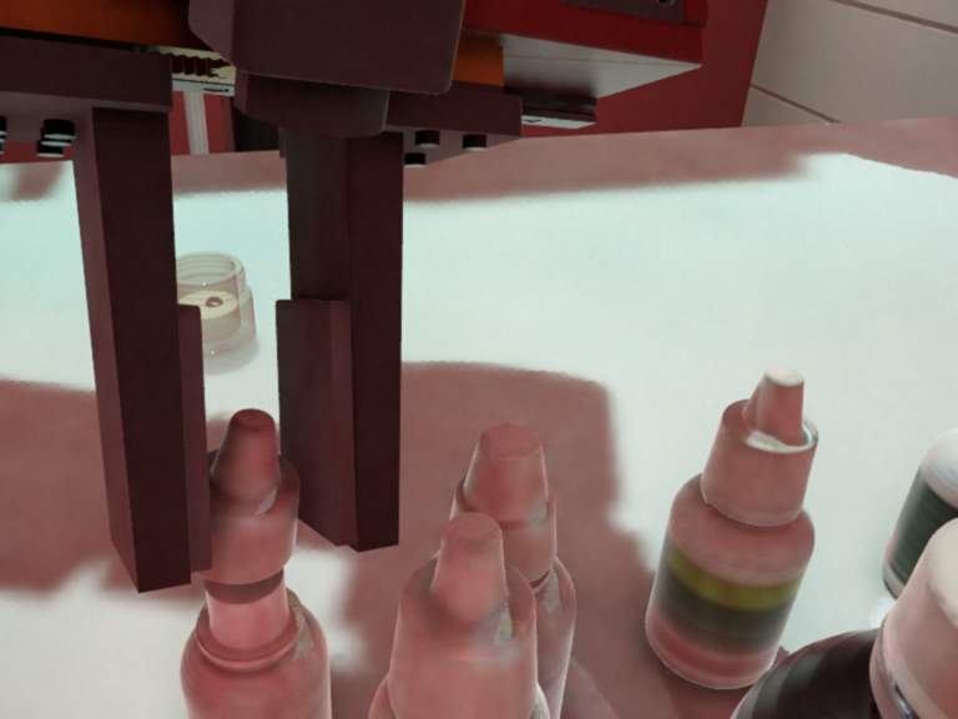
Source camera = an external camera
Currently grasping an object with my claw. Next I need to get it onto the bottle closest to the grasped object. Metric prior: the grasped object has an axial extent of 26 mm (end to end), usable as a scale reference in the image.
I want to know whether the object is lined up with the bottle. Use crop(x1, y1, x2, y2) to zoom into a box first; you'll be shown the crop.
crop(80, 340, 360, 620)
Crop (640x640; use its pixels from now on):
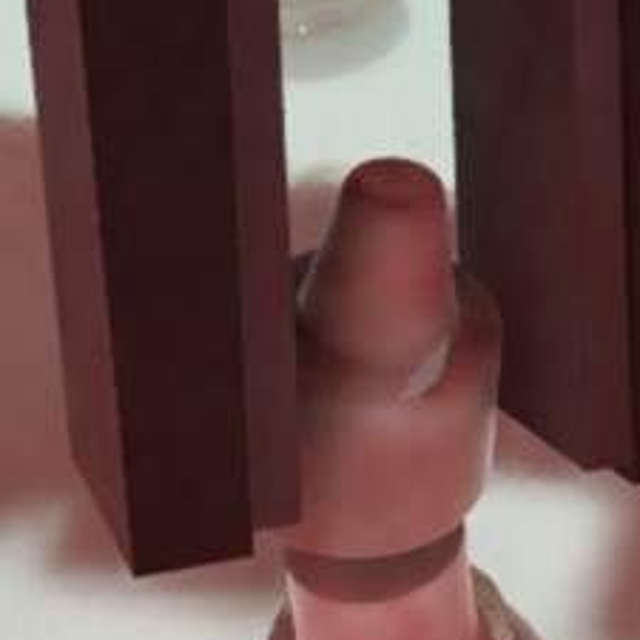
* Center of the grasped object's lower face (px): (357, 462)
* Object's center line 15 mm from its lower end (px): (378, 305)
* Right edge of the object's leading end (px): (488, 454)

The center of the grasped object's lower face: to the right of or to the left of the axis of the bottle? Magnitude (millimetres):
Left, 1 mm

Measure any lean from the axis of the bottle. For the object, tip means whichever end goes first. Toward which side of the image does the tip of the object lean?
Left

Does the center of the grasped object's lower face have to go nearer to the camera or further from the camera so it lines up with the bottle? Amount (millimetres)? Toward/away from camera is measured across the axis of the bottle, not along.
Nearer, 2 mm

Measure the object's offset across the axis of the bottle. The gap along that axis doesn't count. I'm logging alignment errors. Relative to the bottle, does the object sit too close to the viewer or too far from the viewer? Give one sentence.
It sits too far from the viewer.
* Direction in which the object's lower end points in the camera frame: [-0.24, 0.83, 0.51]
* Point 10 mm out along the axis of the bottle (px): (362, 434)
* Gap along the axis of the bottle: 6 mm
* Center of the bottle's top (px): (375, 536)
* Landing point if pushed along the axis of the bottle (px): (364, 517)
